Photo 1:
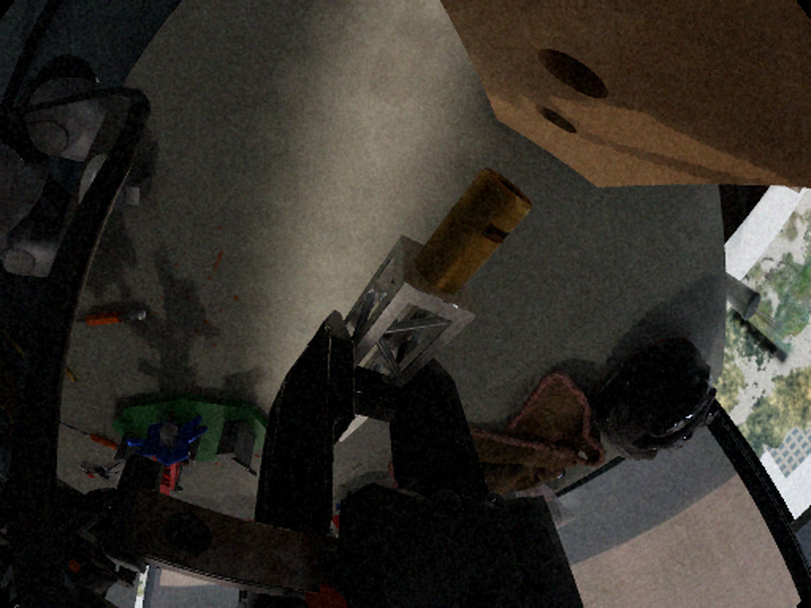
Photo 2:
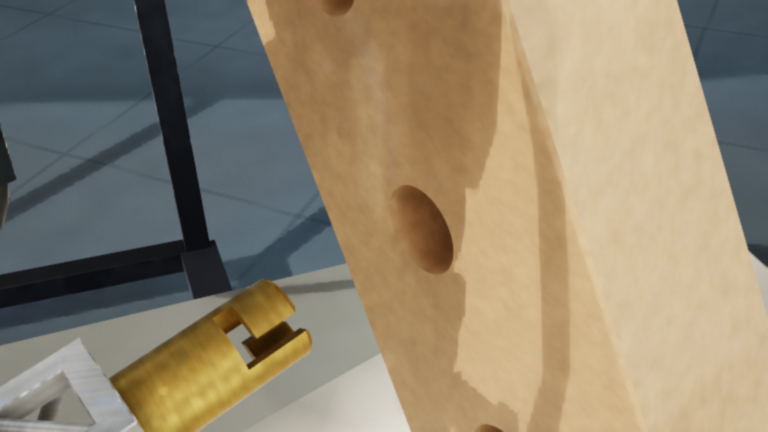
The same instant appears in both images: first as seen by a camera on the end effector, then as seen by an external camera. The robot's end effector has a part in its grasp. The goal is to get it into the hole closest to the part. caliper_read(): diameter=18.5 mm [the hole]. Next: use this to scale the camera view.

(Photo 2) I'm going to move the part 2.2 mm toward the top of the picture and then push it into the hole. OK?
No. Swing the part's rear end 6 deg toward the top of the picture and 8 deg to the near side, pivoting on its leading end. Then make that move, and push it straight in.
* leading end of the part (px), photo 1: (509, 185)
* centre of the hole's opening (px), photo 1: (572, 74)
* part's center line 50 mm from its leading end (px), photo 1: (400, 318)
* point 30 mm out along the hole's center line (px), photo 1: (507, 176)
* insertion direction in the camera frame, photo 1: [0.48, -0.76, -0.45]
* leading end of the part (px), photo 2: (288, 313)
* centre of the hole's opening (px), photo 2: (420, 230)
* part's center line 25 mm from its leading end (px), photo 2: (160, 400)
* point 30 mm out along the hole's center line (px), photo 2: (288, 299)
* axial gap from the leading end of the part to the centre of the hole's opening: 31.6 mm
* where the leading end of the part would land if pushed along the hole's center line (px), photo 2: (428, 239)
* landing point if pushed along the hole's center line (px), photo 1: (577, 80)
